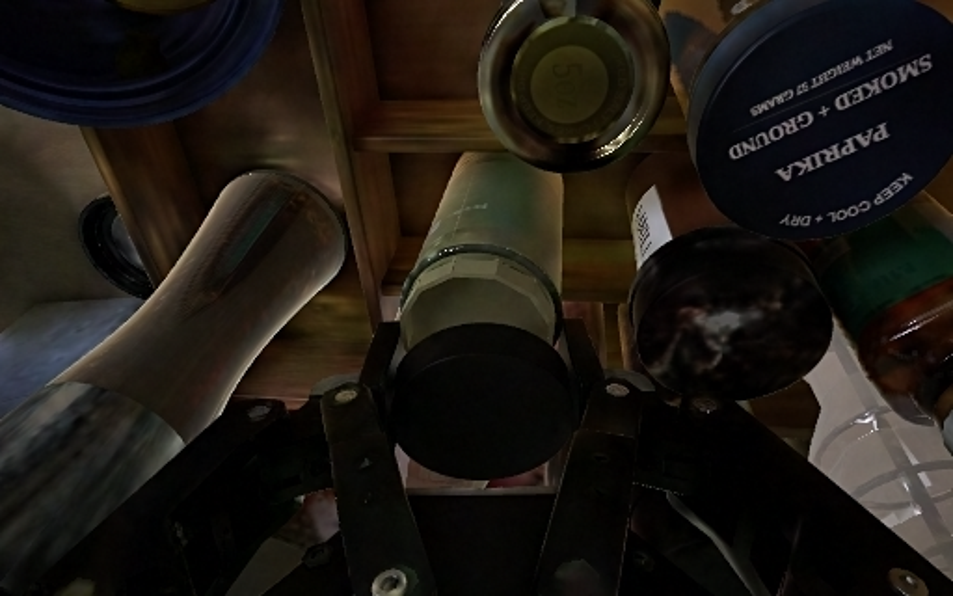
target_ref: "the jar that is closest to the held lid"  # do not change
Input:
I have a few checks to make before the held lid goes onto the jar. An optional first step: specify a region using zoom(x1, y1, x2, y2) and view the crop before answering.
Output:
zoom(370, 190, 690, 510)
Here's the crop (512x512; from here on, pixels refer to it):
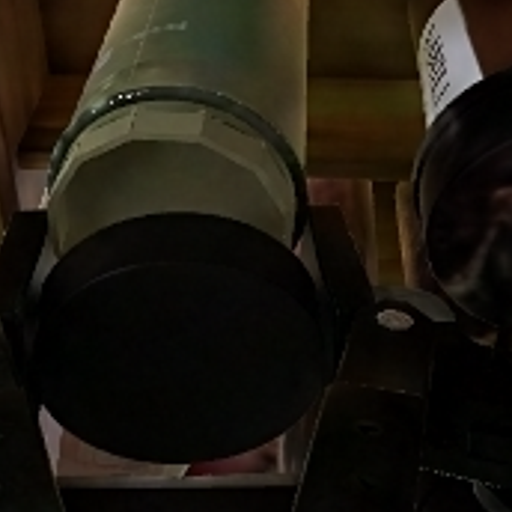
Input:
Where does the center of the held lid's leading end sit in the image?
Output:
(178, 322)
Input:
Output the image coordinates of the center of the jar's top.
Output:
(168, 235)
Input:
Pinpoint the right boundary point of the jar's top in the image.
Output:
(292, 259)
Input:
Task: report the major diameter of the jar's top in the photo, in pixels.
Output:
246 px
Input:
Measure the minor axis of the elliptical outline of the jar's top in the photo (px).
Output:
189 px
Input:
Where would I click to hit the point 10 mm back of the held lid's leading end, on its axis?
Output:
(178, 364)
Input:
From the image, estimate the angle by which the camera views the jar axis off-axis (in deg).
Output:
40°
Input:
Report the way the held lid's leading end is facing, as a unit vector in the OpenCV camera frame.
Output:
[-0.01, -0.59, 0.81]
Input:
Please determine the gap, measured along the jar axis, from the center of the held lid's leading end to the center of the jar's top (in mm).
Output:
7.8 mm
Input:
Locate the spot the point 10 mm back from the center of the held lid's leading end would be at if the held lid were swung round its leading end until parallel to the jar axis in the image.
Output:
(170, 363)
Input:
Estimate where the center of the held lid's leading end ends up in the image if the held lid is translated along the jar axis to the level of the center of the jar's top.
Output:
(183, 292)
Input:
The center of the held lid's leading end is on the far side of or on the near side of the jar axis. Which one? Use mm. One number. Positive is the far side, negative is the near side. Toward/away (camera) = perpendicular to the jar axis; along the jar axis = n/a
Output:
12.5
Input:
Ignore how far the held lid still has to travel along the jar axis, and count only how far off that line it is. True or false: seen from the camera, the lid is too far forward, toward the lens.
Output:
False
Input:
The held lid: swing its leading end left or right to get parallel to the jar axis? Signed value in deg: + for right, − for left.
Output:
8
